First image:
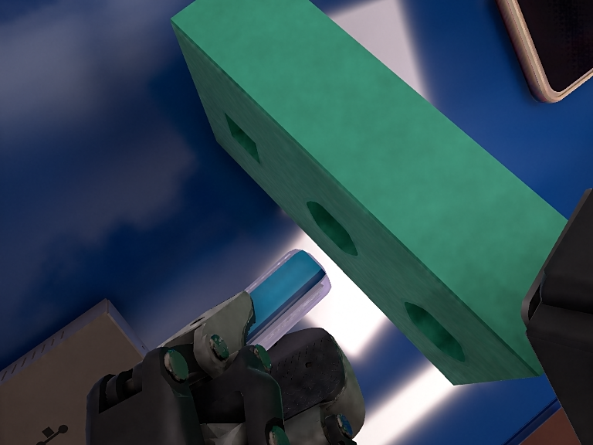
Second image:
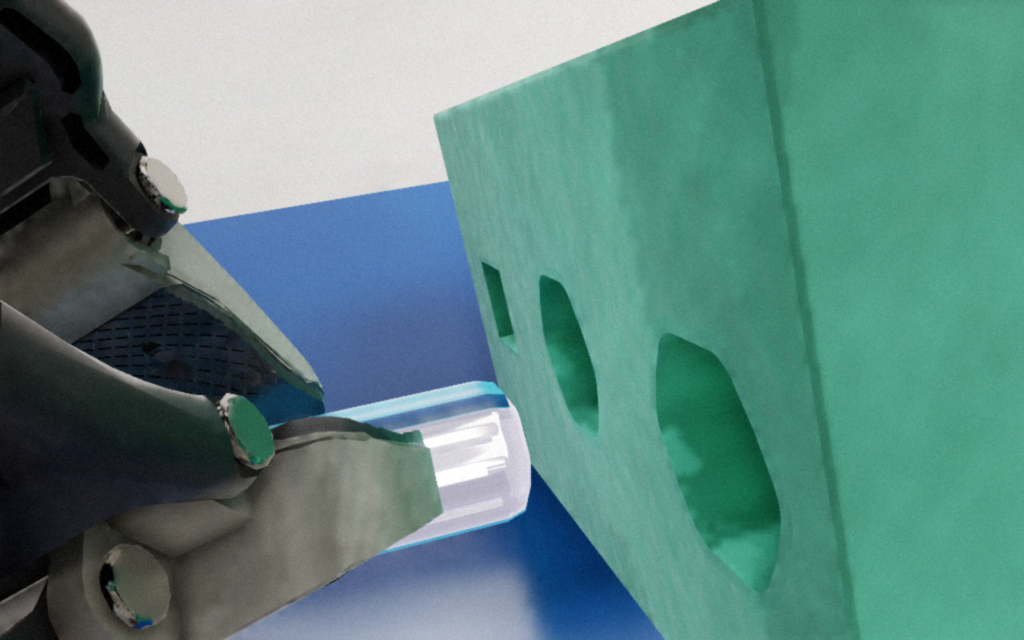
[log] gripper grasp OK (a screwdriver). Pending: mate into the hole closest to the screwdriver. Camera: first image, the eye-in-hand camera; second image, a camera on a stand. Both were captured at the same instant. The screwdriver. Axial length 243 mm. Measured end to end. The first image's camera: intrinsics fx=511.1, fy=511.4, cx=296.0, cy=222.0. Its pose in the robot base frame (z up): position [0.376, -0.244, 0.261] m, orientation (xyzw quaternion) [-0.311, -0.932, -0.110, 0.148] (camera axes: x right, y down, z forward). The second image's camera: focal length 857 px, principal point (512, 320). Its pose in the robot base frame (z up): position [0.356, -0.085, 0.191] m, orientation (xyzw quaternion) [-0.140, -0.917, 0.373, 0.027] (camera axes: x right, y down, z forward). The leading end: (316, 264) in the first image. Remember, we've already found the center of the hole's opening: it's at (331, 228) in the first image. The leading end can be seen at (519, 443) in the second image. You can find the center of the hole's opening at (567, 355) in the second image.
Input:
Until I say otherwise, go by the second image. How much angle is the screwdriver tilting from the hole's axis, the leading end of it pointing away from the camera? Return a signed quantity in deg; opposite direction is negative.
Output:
2
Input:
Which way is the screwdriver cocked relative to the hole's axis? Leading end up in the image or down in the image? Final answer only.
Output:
Down
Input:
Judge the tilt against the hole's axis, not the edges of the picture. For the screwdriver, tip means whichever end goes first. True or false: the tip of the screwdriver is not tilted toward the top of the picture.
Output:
True
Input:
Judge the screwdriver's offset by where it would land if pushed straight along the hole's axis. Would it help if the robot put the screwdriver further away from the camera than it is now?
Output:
Yes
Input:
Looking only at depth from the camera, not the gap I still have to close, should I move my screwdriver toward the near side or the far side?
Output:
Toward the far side.
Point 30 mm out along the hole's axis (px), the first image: (273, 280)
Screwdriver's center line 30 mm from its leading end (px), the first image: (260, 315)
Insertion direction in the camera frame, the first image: [0.74, -0.64, 0.19]
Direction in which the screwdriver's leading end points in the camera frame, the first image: [0.73, -0.63, 0.27]
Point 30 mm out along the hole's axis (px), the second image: (394, 405)
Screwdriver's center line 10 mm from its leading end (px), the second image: (460, 457)
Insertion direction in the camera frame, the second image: [0.95, -0.27, 0.18]
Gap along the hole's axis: 12 mm
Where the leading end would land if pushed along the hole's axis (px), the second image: (589, 421)
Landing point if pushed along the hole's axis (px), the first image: (338, 244)
